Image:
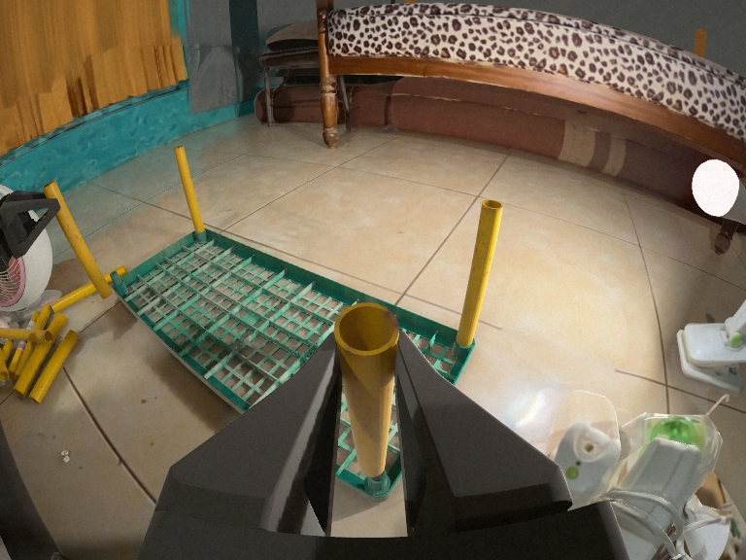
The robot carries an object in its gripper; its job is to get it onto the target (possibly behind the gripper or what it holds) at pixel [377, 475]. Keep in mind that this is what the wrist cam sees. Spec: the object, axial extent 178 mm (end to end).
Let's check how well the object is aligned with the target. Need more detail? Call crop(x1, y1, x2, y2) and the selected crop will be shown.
crop(320, 420, 420, 520)
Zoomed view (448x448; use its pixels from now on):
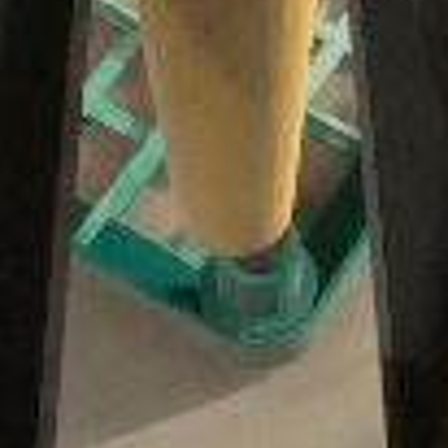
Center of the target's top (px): (258, 246)
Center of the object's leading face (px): (233, 201)
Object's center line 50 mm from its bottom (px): (230, 122)
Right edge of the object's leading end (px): (292, 200)
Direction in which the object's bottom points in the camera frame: [0.01, 0.69, 0.72]
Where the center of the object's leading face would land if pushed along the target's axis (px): (236, 258)
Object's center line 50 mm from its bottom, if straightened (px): (228, 76)
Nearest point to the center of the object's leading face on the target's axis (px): (258, 188)
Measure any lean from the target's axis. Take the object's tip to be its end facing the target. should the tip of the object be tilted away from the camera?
no
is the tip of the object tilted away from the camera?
yes
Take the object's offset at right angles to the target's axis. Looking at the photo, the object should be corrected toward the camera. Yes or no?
No
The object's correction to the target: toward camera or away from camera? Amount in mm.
Away from camera, 2.4 mm.
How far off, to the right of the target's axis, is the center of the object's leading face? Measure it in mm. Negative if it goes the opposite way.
-4.1
